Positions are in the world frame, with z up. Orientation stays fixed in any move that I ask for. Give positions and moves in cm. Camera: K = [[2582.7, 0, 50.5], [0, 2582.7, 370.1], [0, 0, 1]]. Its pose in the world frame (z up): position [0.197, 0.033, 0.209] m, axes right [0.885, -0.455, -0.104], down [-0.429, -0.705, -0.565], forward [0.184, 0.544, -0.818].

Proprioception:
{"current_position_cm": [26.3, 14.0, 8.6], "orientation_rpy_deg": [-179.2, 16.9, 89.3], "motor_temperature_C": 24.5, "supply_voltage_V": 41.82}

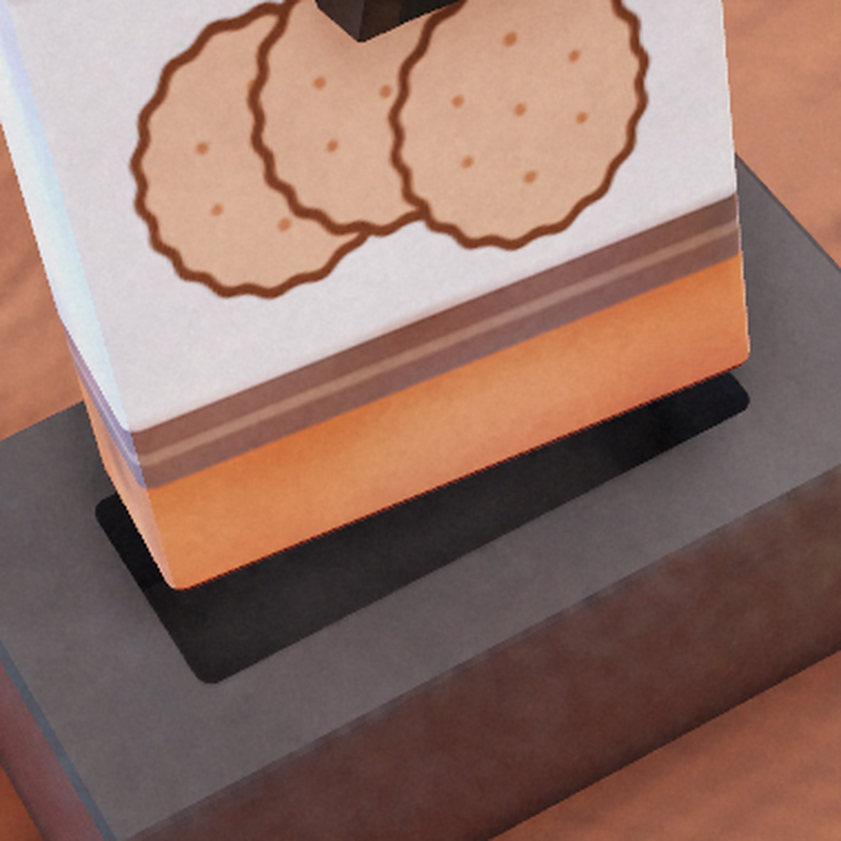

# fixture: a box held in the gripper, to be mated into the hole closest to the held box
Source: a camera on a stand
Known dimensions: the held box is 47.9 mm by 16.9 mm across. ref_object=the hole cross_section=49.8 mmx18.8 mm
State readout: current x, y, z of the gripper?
[26.3, 14.0, 8.6]
